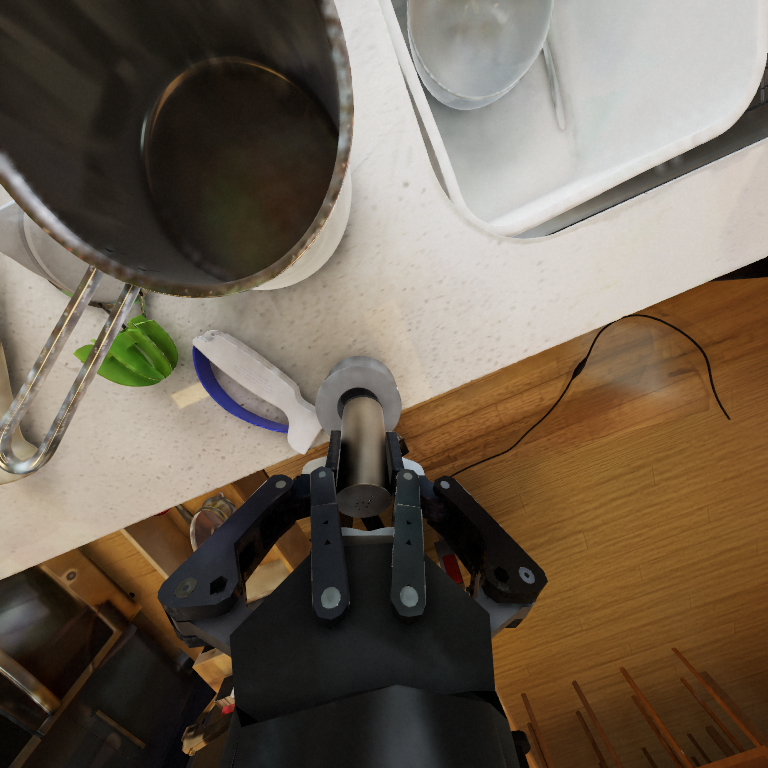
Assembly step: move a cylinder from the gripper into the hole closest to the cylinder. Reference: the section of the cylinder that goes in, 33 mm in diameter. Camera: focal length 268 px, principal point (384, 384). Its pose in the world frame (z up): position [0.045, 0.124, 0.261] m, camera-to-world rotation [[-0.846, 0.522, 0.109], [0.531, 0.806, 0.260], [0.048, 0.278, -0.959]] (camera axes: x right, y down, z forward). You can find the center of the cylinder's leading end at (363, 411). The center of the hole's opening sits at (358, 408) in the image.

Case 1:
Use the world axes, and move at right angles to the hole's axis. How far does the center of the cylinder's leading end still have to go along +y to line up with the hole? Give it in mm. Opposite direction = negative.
-0.9
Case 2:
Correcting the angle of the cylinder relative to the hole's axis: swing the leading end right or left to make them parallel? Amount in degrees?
3 degrees right
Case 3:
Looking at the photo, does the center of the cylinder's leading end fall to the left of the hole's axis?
No
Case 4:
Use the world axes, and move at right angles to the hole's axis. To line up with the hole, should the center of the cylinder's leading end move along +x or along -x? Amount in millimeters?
4.0 mm +x
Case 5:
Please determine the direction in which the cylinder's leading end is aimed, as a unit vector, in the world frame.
[-0.14, -0.27, -0.95]
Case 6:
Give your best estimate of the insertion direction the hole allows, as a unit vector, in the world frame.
[0.00, 0.00, -1.00]
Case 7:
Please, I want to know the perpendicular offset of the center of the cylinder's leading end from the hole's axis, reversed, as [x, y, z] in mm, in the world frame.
[4.0, -0.9, 0.0]
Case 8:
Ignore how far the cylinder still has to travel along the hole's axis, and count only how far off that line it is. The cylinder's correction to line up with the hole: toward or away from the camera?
Away
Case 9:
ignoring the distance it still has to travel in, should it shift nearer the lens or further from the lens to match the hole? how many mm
further from the lens, 1.8 mm
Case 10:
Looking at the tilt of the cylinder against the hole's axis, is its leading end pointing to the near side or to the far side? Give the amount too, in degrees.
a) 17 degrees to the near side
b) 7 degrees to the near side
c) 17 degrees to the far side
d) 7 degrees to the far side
a
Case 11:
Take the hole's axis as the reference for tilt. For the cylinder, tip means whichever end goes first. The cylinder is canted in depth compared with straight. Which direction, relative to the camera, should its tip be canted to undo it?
Away from the camera
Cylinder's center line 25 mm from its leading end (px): (363, 433)
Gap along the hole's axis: 11.1 mm
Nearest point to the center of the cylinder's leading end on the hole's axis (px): (358, 413)
